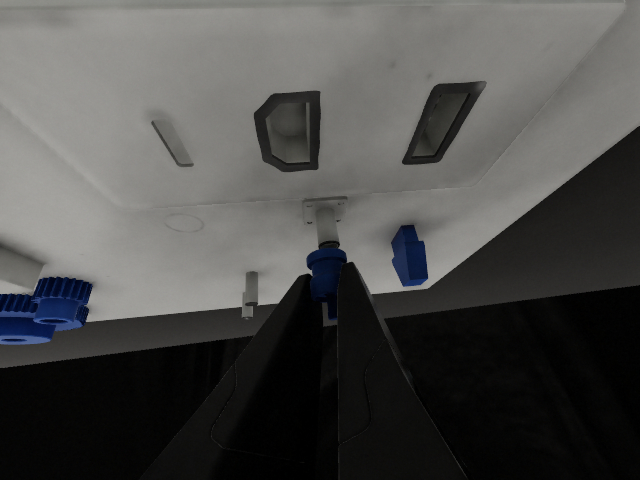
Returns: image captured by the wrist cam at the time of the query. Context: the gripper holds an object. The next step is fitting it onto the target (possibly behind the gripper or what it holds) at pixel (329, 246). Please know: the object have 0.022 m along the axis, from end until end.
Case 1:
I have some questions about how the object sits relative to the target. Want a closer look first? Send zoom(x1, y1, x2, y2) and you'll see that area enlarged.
zoom(260, 210, 400, 350)
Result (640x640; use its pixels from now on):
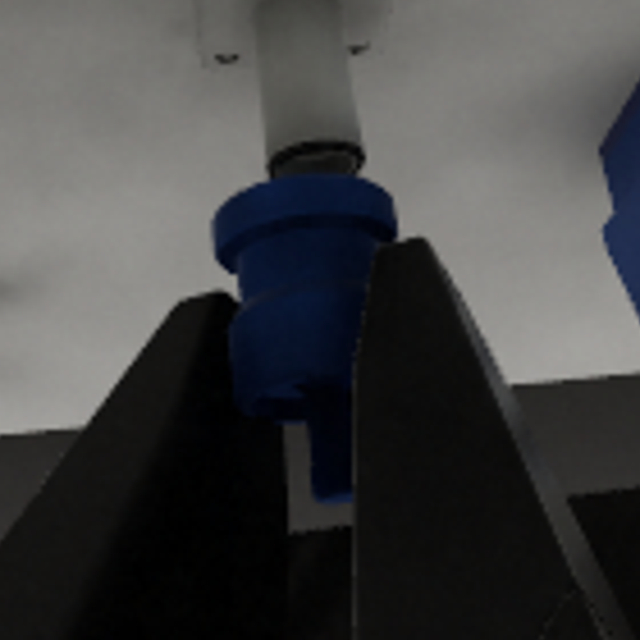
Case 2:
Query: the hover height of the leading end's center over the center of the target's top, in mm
5.6
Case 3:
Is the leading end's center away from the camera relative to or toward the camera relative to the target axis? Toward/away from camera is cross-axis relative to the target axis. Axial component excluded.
Toward
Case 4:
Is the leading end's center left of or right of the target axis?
Left
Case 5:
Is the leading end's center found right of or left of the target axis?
Left
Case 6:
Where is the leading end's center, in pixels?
(302, 210)
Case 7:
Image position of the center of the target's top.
(316, 168)
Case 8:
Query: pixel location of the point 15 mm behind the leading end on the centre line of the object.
(325, 398)
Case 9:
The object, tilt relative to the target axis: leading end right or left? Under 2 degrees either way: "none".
none
